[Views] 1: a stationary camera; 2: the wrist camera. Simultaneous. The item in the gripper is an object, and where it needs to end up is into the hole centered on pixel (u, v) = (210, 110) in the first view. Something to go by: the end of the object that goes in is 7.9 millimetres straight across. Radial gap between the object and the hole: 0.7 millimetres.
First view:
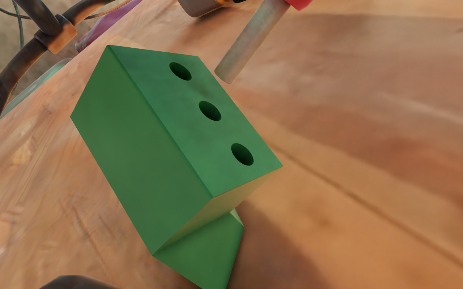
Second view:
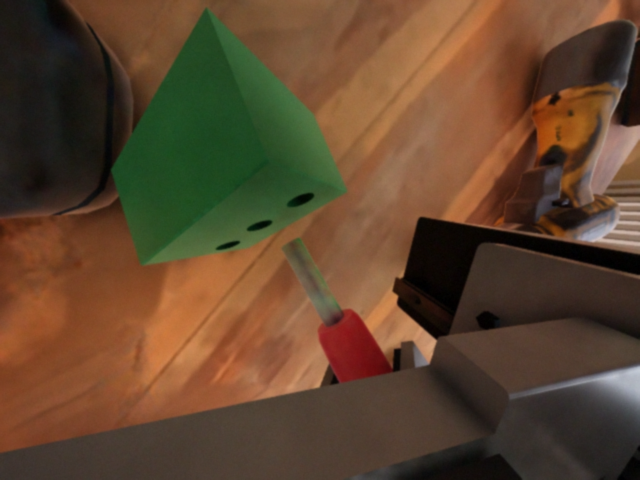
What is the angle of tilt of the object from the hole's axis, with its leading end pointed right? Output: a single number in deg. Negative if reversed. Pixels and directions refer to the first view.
3
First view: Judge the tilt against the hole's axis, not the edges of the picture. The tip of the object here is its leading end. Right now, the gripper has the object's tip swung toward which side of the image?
Right
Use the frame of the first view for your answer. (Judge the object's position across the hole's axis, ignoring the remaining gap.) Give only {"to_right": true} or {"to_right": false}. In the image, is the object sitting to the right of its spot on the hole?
{"to_right": false}
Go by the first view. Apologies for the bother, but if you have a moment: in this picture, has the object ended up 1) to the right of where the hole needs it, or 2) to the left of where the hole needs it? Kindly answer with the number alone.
2
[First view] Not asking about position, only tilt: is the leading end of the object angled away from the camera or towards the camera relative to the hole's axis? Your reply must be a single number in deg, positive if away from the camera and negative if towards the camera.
-7
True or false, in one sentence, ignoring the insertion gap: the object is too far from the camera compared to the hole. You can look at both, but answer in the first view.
True, it is too far from the camera.
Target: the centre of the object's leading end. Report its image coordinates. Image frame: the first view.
(222, 77)
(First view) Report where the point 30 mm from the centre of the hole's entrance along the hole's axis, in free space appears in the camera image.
(267, 43)
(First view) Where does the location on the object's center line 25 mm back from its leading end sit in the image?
(268, 14)
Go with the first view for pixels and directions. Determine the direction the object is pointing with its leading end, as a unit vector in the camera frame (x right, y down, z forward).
[-0.58, 0.70, 0.41]
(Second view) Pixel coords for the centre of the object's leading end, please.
(290, 242)
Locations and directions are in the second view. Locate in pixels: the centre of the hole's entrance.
(259, 225)
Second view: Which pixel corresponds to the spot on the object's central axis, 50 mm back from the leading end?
(363, 370)
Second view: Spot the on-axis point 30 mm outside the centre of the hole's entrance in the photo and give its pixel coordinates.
(290, 306)
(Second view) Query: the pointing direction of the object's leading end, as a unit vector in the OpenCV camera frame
[-0.50, -0.86, 0.06]
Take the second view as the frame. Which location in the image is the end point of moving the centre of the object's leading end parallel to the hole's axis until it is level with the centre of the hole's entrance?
(280, 218)
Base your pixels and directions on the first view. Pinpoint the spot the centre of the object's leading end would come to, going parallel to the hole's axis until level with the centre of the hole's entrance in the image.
(207, 96)
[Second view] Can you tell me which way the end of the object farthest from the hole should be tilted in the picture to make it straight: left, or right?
Left
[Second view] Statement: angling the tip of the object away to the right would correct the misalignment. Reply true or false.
true
